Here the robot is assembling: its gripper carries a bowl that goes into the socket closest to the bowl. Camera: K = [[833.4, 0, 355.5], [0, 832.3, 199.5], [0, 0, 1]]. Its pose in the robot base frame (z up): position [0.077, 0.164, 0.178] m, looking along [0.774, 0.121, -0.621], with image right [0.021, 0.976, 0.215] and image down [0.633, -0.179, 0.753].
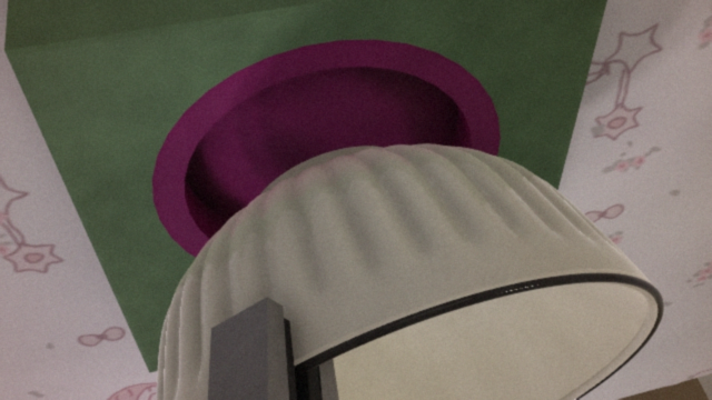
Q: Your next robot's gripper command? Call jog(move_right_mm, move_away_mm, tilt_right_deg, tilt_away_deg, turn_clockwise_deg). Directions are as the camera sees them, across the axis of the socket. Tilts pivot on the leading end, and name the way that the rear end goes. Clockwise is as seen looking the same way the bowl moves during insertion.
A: jog(1.4, -0.6, -6, -8, 0)
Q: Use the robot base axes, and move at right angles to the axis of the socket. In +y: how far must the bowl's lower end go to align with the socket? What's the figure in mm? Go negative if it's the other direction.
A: 1
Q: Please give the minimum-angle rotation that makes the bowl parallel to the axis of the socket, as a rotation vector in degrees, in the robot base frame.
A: [7, -7, 0]
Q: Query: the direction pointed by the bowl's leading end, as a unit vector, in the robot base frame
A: [-0.13, -0.12, -0.98]
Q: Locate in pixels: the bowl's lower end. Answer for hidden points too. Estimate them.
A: (332, 201)
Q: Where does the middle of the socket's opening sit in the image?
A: (331, 178)
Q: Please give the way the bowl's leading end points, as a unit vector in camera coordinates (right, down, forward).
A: [-0.33, -0.80, 0.50]
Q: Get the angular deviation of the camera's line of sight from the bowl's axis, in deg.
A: 60°
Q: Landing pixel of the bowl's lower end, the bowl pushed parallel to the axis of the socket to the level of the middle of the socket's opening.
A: (327, 181)
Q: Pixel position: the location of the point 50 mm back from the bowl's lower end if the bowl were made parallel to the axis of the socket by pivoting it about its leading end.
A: (375, 366)
